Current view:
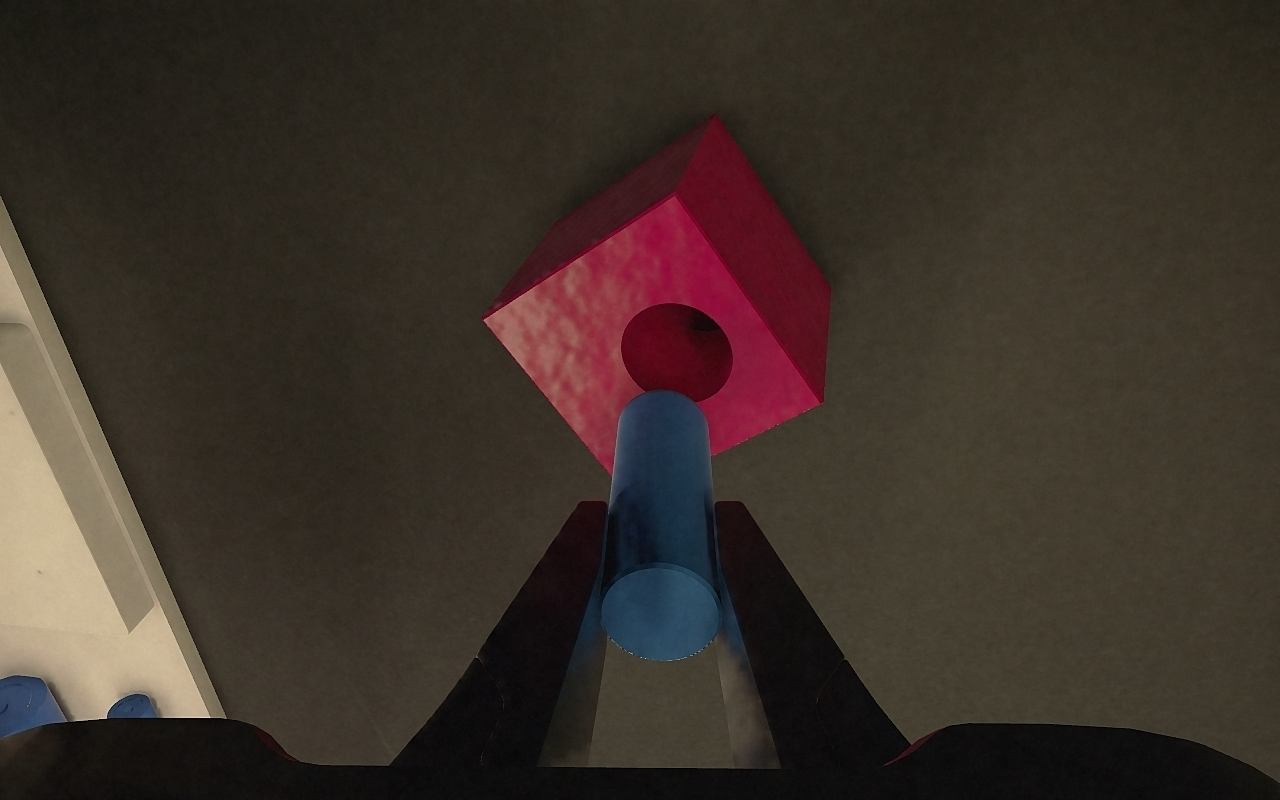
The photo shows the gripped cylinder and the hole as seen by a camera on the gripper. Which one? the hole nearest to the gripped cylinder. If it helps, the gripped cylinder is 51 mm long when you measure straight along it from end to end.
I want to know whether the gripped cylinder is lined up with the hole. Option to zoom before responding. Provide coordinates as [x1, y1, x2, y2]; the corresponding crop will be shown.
[380, 220, 900, 740]
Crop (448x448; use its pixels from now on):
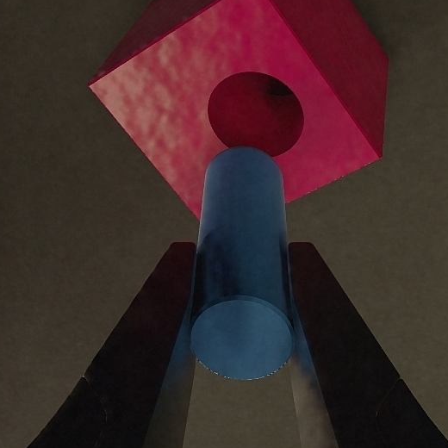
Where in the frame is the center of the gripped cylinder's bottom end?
(243, 180)
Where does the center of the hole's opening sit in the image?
(255, 116)
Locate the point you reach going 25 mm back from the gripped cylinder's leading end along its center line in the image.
(242, 246)
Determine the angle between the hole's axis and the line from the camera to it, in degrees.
30
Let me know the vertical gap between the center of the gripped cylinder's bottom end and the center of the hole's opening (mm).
11
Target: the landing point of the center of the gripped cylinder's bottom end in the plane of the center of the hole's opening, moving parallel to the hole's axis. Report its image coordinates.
(253, 152)
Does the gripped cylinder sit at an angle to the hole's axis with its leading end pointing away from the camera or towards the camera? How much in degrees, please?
7° away
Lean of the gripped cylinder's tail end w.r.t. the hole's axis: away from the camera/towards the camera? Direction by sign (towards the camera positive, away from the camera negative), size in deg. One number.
7
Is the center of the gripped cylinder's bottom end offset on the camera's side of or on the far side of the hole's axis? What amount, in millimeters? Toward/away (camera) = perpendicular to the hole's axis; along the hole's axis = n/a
9 mm to the far side
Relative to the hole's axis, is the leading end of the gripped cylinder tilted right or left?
left
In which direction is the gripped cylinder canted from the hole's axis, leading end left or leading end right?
left
